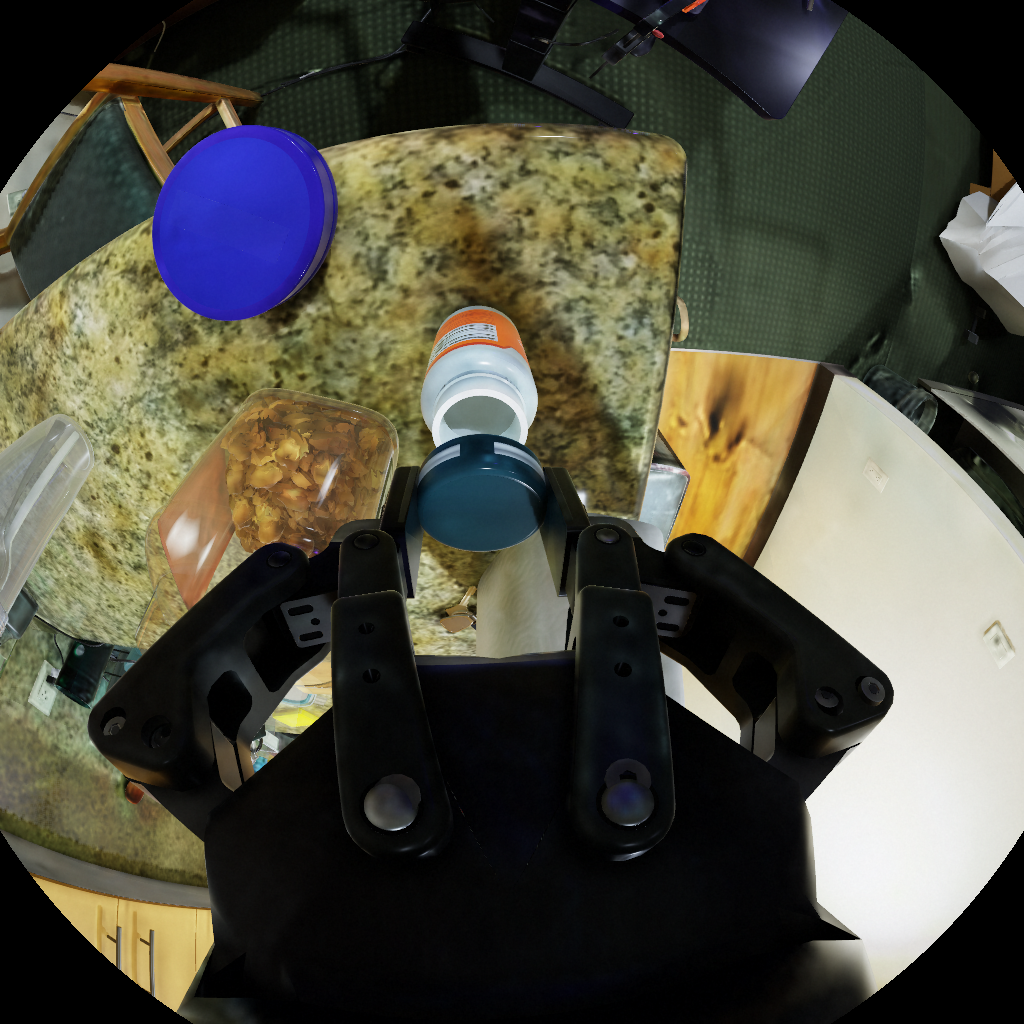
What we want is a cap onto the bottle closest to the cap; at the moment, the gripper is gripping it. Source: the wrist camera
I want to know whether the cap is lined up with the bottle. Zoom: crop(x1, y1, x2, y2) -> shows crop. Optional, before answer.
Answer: crop(360, 330, 600, 570)
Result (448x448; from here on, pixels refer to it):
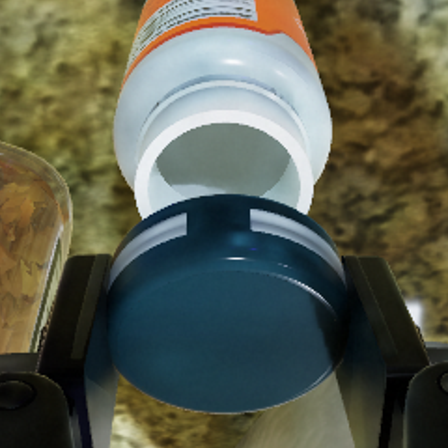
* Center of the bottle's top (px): [224, 191]
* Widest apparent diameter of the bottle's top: 178 px
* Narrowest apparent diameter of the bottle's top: 152 px
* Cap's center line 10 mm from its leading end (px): [227, 328]
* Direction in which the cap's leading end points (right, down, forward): [-0.07, -0.78, 0.63]
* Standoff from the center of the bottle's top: 33.9 mm
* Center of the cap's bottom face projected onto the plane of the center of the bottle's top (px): [222, 180]

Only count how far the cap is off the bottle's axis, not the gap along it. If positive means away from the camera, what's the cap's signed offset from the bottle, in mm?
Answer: -2.6 mm

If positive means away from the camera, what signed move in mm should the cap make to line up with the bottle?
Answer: +2.6 mm

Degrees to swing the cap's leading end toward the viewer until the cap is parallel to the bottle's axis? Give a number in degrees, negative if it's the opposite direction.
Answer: -9

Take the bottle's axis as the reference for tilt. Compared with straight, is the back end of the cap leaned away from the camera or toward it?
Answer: Away from the camera
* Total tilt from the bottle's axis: 9°
